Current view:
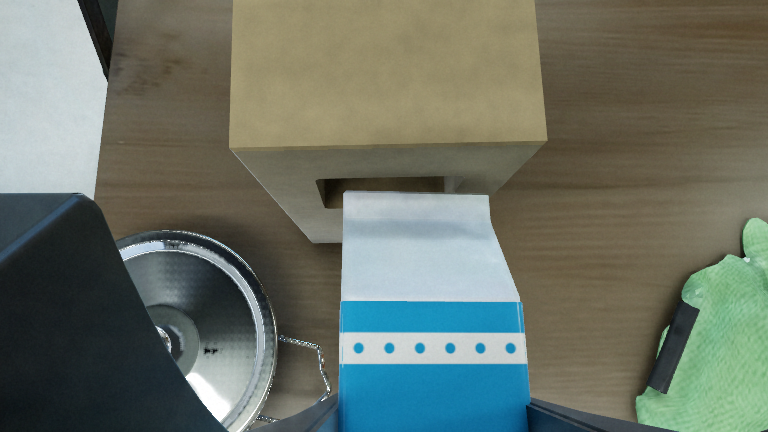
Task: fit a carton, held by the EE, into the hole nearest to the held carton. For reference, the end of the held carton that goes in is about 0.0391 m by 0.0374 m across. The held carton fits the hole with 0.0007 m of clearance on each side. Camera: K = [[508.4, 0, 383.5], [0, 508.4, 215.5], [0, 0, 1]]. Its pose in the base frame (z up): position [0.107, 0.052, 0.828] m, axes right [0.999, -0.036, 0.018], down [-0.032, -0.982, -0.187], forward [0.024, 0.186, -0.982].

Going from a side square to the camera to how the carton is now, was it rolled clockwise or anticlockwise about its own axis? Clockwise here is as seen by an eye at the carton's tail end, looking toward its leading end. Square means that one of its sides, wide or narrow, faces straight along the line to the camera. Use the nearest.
Clockwise
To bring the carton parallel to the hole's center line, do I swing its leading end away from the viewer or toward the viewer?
Toward
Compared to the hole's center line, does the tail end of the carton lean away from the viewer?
No
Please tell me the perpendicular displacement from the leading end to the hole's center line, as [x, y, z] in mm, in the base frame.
[-7.1, 0.0, -18.2]
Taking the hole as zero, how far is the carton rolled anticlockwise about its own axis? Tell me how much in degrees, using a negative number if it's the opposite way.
-3
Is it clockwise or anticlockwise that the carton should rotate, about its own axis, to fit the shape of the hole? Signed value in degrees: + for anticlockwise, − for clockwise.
+3
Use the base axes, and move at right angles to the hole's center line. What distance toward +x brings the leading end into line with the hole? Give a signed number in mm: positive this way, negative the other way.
-7.1
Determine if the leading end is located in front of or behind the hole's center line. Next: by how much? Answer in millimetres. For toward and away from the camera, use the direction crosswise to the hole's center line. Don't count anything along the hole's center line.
In front, 17.8 mm
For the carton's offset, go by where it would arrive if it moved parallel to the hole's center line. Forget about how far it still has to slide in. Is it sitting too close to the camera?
Yes
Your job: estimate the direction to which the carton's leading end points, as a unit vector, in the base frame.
[0.02, 1.00, -0.08]
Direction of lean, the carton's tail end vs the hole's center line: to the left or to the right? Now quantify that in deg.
Left, 1 degree
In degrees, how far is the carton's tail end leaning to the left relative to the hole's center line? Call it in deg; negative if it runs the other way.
+1
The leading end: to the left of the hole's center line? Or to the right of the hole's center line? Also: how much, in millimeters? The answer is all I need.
Right, 8.1 mm
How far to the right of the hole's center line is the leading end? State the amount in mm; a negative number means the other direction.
+8.1
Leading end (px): (416, 191)
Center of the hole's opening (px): (387, 194)
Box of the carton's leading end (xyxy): [344, 189, 488, 194]
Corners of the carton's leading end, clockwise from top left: (344, 189), (488, 190), (485, 194), (344, 193)
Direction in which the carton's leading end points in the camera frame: [-0.01, -0.96, 0.26]
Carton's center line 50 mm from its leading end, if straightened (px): (424, 391)
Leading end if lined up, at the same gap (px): (387, 206)
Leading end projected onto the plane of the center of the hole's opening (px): (415, 177)
